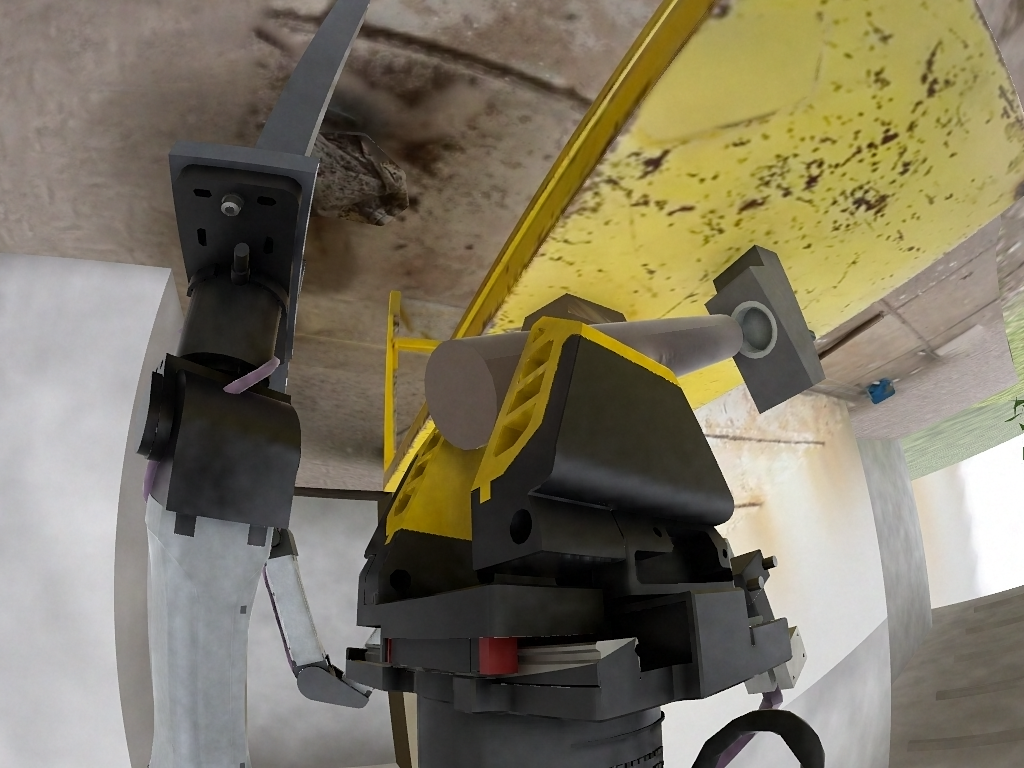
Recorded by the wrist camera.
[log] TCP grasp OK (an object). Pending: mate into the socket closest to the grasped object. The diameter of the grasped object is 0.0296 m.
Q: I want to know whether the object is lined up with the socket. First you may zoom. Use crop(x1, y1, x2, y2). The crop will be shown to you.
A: crop(580, 220, 800, 440)
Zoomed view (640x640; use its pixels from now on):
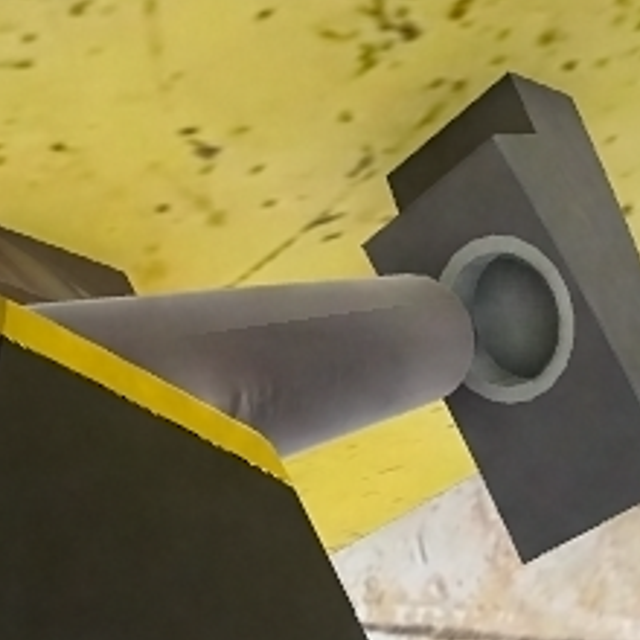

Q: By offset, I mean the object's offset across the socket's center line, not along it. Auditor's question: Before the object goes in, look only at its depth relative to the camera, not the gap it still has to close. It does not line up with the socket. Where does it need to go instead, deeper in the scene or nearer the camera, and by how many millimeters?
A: Nearer the camera, 19.8 mm

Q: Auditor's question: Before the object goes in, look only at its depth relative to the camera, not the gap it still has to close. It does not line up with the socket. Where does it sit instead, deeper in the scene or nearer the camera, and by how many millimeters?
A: Deeper in the scene, 19.8 mm
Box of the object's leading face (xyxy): [354, 275, 473, 404]
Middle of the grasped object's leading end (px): [413, 340]
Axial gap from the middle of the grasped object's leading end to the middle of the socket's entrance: 8.7 mm
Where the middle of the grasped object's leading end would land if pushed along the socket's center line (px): [433, 335]
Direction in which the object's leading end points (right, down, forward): [0.69, -0.15, 0.71]
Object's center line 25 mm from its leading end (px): [379, 347]
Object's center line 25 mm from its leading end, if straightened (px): [350, 354]
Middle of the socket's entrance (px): [502, 319]
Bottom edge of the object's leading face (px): [427, 404]

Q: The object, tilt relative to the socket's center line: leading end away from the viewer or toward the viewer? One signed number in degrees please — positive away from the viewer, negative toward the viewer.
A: 17
